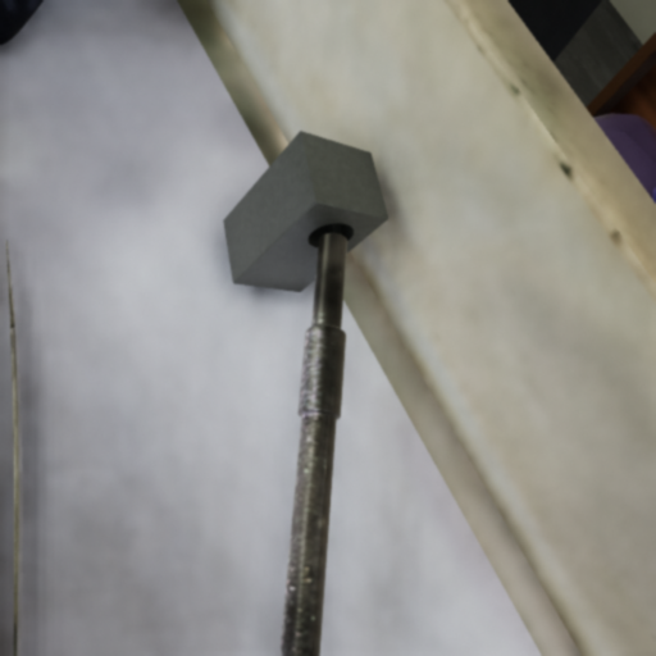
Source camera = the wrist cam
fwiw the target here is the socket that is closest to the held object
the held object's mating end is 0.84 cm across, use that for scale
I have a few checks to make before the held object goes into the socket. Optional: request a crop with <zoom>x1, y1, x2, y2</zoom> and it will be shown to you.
<zoom>240, 160, 410, 330</zoom>
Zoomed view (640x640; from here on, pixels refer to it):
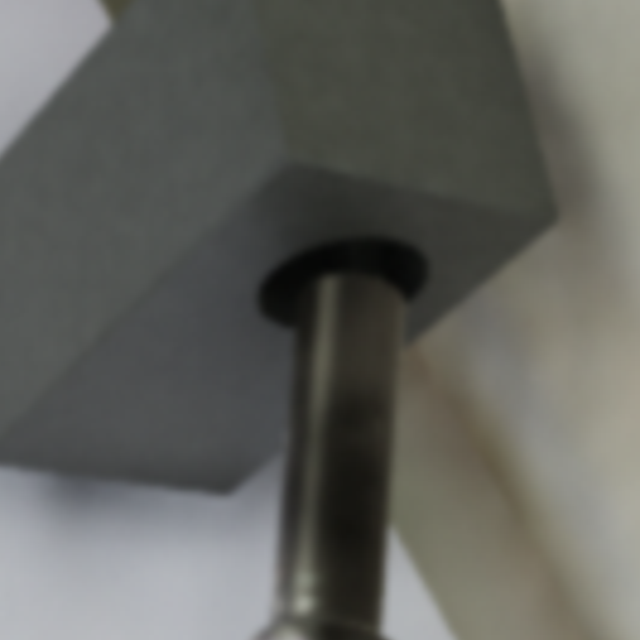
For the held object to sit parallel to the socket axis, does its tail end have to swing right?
yes
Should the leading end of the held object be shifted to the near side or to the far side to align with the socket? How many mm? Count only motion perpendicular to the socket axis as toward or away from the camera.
3 mm to the far side
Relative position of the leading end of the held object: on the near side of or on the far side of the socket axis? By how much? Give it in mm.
3 mm to the near side
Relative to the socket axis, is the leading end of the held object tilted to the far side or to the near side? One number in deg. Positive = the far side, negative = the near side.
3
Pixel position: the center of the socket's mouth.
(343, 285)
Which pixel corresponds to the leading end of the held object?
(352, 299)
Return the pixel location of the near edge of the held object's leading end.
(346, 271)
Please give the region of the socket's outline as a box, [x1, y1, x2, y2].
[257, 237, 428, 331]
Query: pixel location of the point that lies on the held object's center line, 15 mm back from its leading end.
(338, 470)
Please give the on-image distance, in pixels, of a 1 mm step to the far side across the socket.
6.2
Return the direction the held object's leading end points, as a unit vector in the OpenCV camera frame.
[0.07, -0.92, 0.39]
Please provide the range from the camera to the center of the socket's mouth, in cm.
19.7 cm
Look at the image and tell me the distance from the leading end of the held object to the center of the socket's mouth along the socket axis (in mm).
3
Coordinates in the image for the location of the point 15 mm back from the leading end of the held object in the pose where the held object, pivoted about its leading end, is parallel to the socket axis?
(390, 468)
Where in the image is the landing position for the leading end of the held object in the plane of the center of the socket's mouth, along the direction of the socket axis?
(344, 267)
